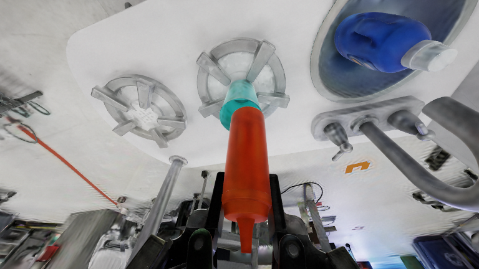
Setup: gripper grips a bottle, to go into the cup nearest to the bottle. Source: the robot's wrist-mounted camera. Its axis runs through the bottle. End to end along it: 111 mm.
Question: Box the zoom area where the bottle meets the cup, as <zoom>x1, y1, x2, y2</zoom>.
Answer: <zoom>150, 59, 360, 269</zoom>
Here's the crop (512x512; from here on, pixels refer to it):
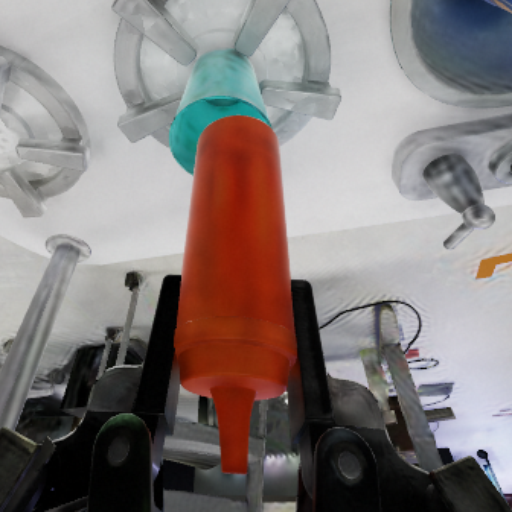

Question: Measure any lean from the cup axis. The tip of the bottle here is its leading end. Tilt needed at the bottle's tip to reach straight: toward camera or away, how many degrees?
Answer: Away, 4°

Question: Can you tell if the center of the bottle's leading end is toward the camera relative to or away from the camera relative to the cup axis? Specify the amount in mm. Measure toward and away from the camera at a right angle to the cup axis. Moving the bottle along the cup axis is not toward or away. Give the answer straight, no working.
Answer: Toward, 3.1 mm

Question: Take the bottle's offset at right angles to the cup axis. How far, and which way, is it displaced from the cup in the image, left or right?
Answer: 7.6 mm right

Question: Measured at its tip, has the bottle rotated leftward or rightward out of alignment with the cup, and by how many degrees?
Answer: Rightward, 2°
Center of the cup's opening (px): (221, 144)
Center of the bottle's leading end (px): (238, 147)
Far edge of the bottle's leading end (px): (237, 176)
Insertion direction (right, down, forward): [0.03, -0.67, 0.74]
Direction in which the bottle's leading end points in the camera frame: [0.05, -0.72, 0.69]
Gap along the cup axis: 6.9 mm
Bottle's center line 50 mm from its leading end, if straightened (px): (240, 236)
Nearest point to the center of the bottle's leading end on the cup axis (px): (220, 153)
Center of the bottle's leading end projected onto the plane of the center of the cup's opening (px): (237, 138)
